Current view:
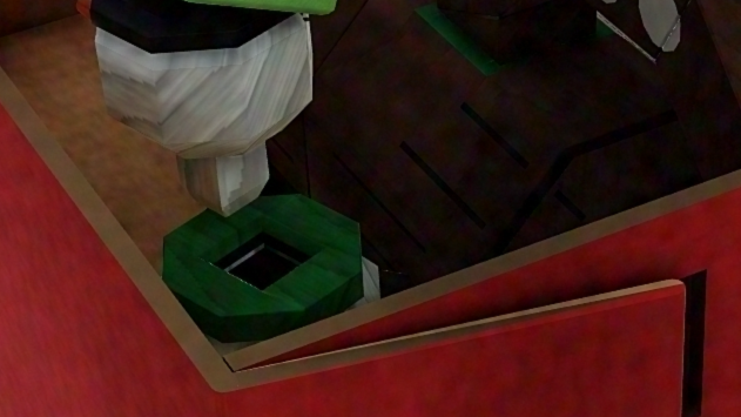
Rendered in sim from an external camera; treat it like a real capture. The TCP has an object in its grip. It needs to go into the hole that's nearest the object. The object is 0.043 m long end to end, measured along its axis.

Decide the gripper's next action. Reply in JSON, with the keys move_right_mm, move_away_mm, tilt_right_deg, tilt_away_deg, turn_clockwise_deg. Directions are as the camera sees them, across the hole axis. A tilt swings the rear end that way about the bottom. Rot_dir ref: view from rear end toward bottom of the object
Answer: {"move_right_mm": 3.4, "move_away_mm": 1.9, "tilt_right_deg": 1, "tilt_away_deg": 0, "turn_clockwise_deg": -1}
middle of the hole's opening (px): (261, 252)
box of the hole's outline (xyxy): [203, 218, 319, 287]
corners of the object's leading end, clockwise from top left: (189, 202), (228, 177), (266, 197), (226, 223)
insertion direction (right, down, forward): [0.05, 0.79, 0.61]
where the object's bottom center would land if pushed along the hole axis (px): (234, 264)
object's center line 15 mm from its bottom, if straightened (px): (215, 97)
